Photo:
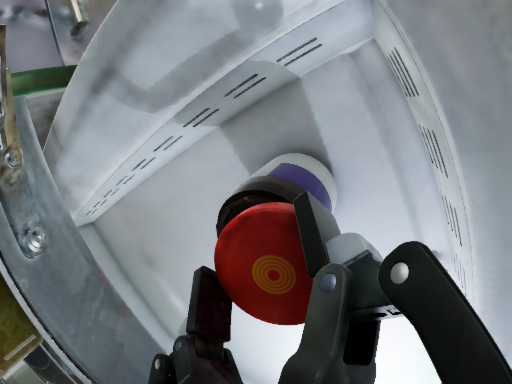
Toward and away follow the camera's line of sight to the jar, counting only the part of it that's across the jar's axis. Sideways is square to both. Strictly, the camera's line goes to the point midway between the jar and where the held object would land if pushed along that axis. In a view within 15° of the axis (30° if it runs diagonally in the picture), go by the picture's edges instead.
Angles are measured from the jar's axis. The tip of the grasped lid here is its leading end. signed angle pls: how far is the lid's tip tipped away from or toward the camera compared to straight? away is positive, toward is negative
+10°
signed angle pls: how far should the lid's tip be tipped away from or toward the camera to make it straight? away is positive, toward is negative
-10°
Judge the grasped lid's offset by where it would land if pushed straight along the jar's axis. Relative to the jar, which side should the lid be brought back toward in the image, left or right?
Left
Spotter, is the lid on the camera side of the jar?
Yes
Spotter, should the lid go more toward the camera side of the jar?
No
